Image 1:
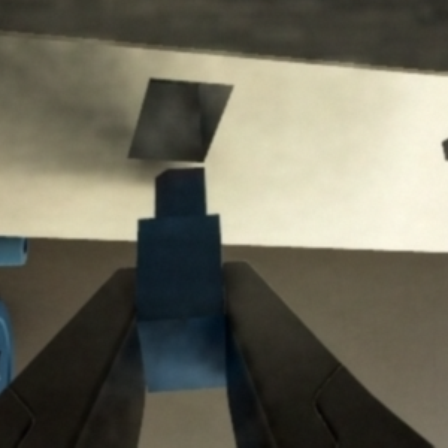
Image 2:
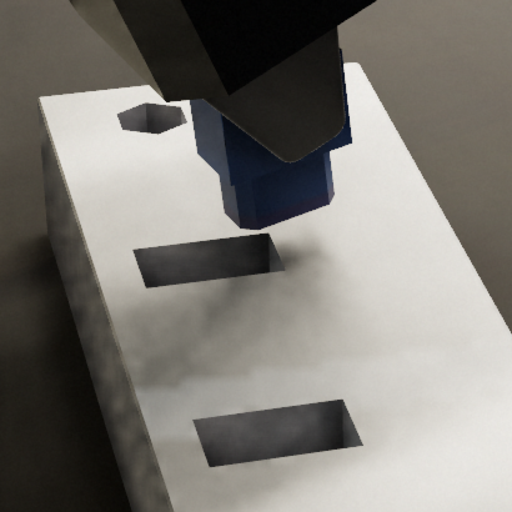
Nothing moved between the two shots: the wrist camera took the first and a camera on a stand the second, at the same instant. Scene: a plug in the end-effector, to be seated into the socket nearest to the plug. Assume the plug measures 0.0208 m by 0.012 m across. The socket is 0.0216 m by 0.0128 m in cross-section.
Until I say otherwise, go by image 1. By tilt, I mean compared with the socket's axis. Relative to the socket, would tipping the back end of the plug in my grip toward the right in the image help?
Yes

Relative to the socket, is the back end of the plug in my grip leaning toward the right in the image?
No

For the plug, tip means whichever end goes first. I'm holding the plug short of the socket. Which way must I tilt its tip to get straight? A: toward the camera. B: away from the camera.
A

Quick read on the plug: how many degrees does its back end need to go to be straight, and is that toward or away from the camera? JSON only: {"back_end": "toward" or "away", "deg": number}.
{"back_end": "away", "deg": 6}

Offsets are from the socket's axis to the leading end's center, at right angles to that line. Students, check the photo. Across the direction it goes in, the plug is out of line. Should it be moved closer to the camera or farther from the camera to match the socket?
Closer

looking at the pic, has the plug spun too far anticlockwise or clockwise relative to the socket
anticlockwise
